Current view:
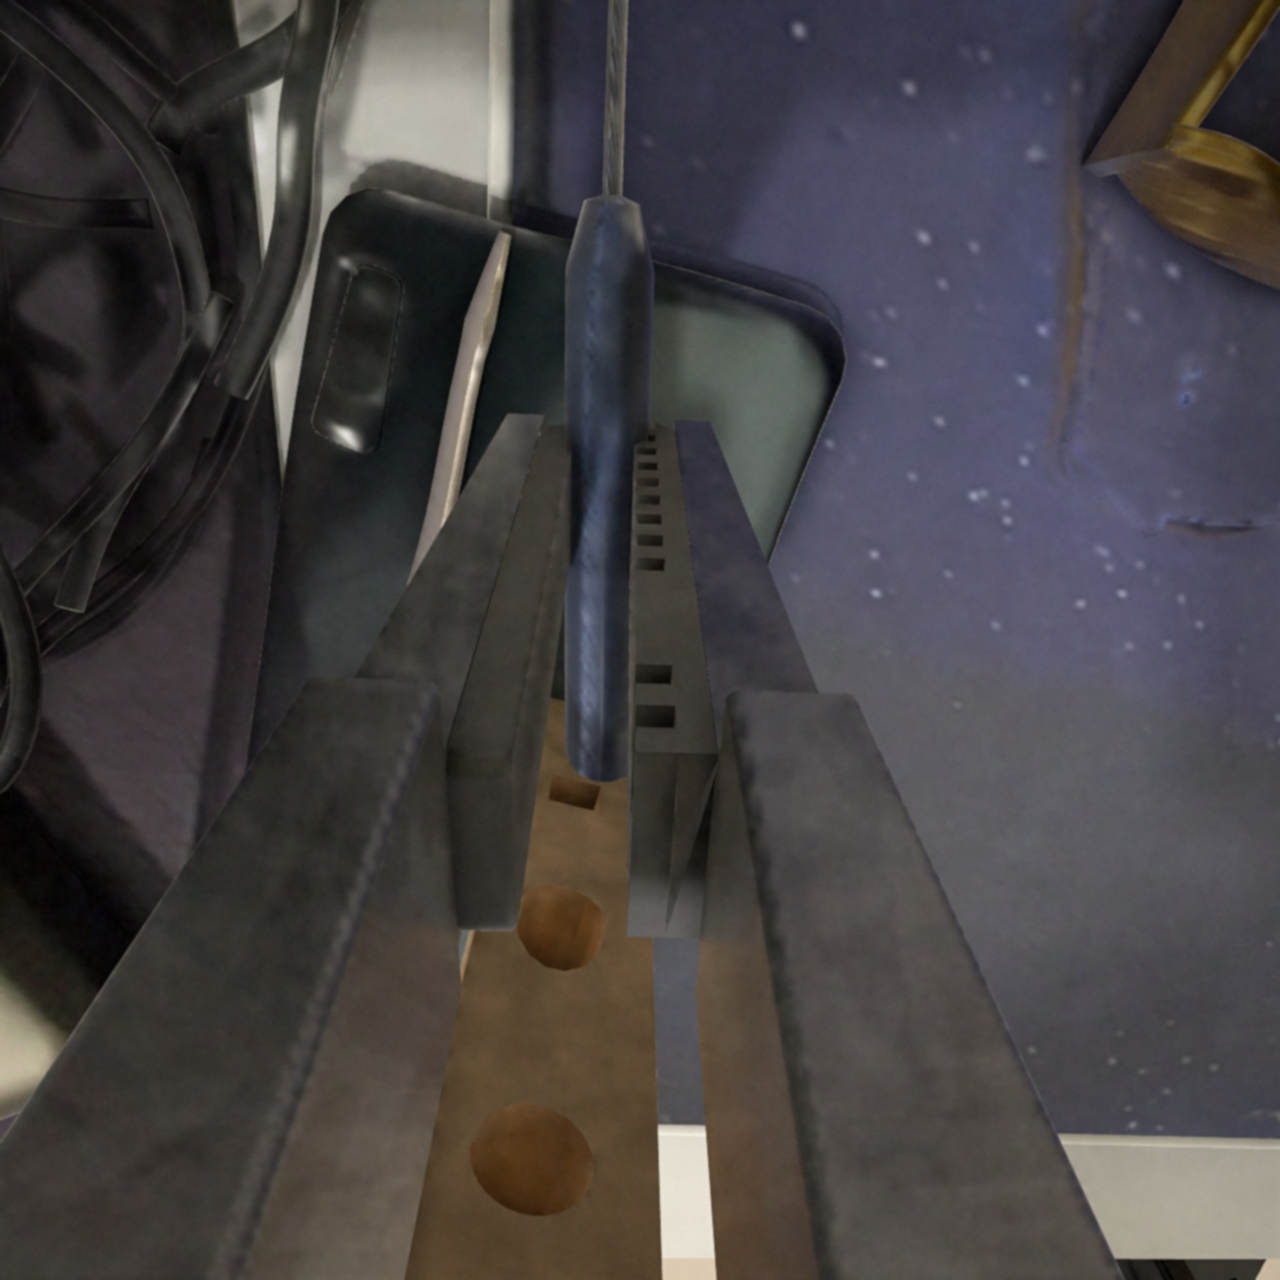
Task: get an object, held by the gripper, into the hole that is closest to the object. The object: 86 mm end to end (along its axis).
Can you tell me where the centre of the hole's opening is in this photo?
(559, 925)
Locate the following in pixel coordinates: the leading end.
(604, 757)
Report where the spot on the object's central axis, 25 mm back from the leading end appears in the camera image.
(608, 532)
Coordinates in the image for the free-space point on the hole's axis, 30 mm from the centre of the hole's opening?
(637, 675)
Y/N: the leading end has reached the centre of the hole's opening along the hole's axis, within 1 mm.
no
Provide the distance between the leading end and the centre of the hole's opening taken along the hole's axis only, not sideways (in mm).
17.0
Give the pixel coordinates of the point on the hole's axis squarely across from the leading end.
(601, 789)
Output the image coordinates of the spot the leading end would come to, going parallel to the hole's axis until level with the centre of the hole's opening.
(564, 886)
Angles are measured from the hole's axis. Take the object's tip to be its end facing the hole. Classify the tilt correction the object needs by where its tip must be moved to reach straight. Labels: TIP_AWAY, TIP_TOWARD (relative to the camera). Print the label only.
TIP_TOWARD
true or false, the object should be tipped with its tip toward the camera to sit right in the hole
true
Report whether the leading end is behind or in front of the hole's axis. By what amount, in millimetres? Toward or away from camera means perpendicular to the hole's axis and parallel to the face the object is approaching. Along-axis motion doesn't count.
7.0 mm behind
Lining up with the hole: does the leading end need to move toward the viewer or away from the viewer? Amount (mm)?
7.0 mm toward
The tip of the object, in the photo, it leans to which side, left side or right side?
right
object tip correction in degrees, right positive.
-14
